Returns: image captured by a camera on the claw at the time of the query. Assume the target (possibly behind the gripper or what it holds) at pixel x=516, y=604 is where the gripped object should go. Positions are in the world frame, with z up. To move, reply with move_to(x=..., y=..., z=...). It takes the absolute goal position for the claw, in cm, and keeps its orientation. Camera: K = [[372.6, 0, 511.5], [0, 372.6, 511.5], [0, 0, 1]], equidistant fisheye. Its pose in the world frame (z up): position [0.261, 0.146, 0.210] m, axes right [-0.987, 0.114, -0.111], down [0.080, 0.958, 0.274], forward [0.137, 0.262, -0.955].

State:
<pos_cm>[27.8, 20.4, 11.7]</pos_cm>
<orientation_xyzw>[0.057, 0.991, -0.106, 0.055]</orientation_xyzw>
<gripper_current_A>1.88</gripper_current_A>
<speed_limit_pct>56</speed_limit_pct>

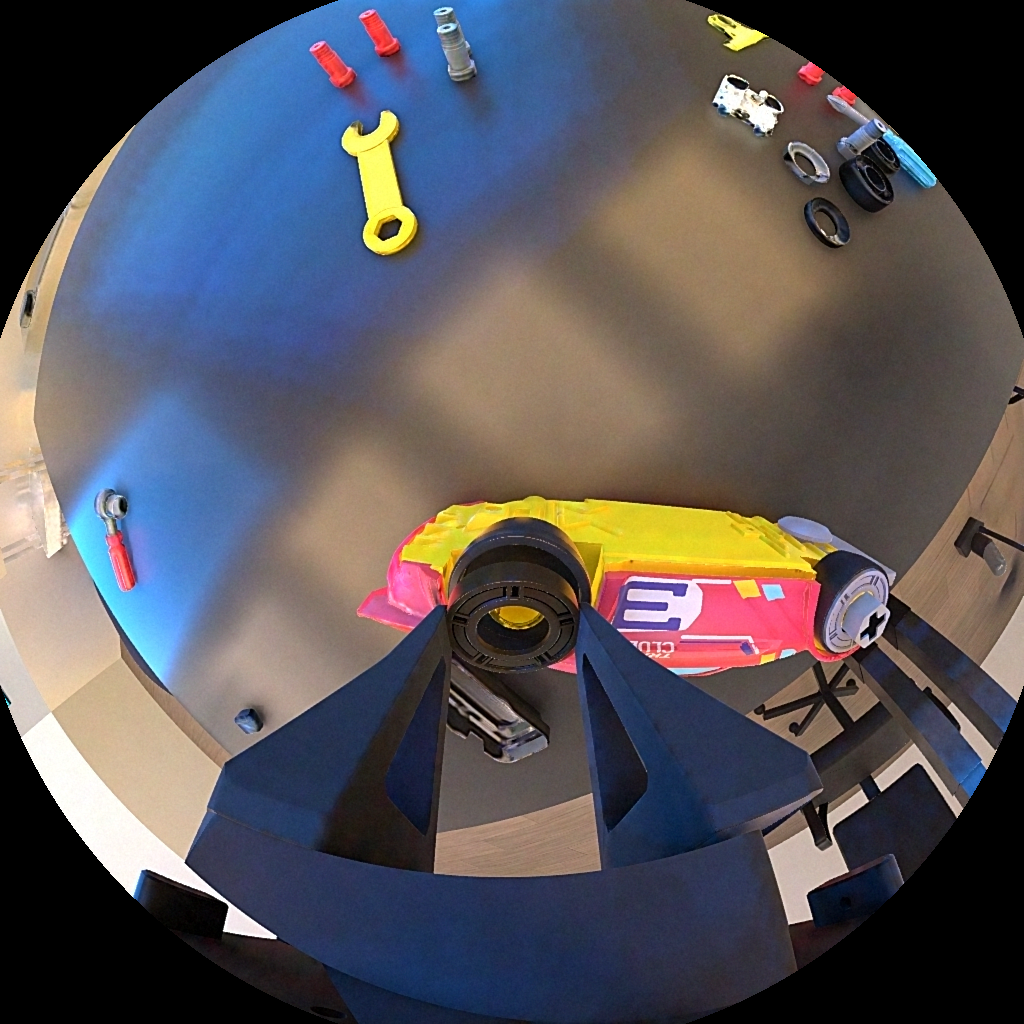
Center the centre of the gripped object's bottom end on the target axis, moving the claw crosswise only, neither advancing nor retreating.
move_to(x=27.8, y=20.6, z=11.7)
